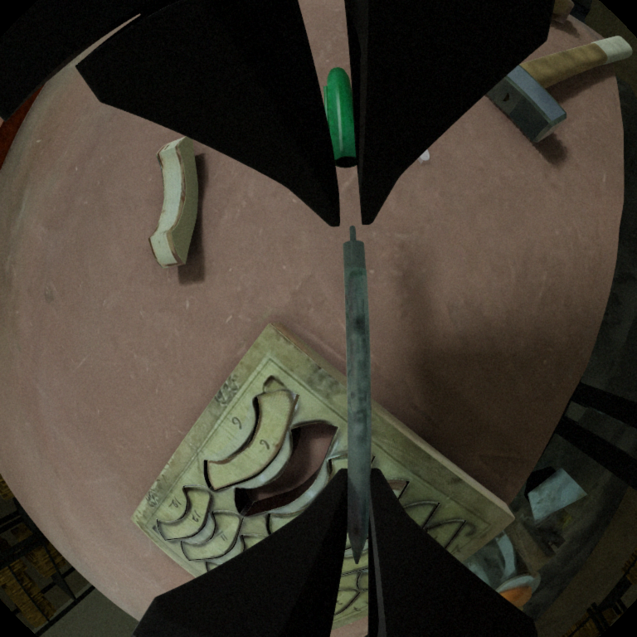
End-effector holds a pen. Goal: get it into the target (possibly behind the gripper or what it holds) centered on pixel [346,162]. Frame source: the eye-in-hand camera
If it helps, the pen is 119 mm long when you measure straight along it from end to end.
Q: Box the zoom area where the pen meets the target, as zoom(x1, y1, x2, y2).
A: zoom(270, 110, 480, 320)
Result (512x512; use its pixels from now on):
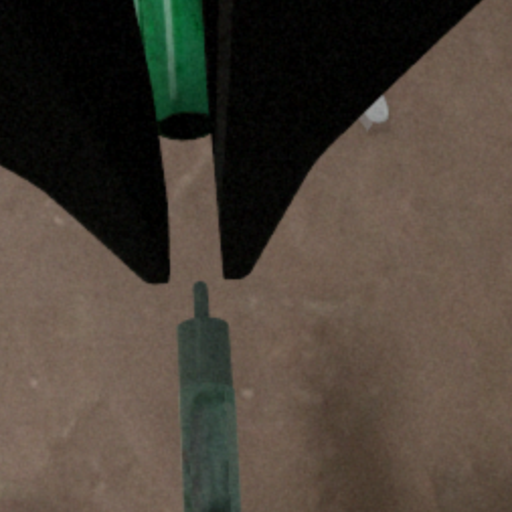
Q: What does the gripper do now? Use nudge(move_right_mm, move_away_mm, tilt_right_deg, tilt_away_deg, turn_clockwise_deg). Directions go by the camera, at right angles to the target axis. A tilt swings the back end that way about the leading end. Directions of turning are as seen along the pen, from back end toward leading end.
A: nudge(-0.3, -7.5, 0, 11, 0)
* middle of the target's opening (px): (185, 126)
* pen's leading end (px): (199, 281)
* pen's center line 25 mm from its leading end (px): (209, 454)
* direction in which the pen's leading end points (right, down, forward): [-0.02, -0.99, 0.16]
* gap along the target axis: 21.0 mm
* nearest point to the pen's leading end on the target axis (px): (196, 265)
